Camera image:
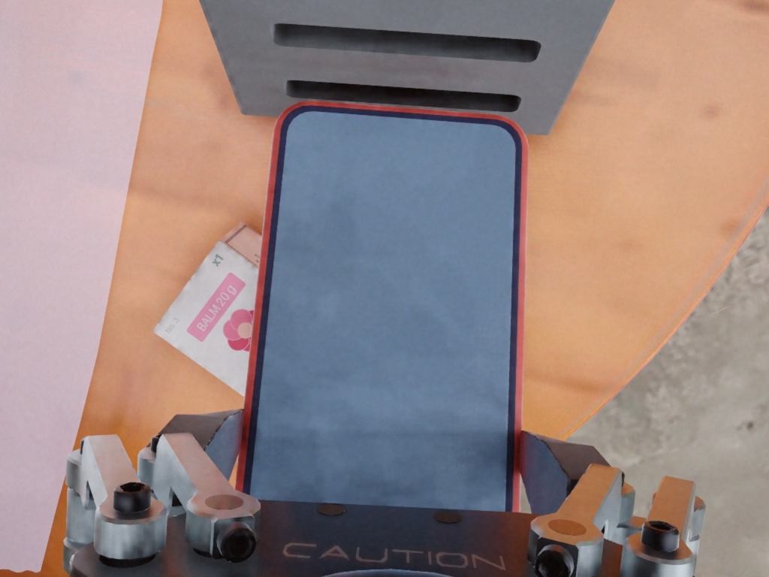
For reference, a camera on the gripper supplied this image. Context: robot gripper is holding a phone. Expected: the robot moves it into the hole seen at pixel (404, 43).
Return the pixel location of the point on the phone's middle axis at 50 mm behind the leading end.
(392, 267)
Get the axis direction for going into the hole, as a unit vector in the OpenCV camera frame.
[0.07, -0.97, 0.23]
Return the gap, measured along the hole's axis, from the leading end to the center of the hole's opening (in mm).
14.5 mm
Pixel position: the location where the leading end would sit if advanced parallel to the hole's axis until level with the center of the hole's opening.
(405, 70)
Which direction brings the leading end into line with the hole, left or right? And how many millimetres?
Left, 0.9 mm
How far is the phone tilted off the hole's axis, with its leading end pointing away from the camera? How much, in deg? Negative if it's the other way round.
+1
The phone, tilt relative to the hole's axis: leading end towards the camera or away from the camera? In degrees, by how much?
Away, 1°
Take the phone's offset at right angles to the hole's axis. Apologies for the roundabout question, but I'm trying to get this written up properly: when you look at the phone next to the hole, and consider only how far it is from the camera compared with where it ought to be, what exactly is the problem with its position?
It's too far from the camera
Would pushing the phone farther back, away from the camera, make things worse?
Yes
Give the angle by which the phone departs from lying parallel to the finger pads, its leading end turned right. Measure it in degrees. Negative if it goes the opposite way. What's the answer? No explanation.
0
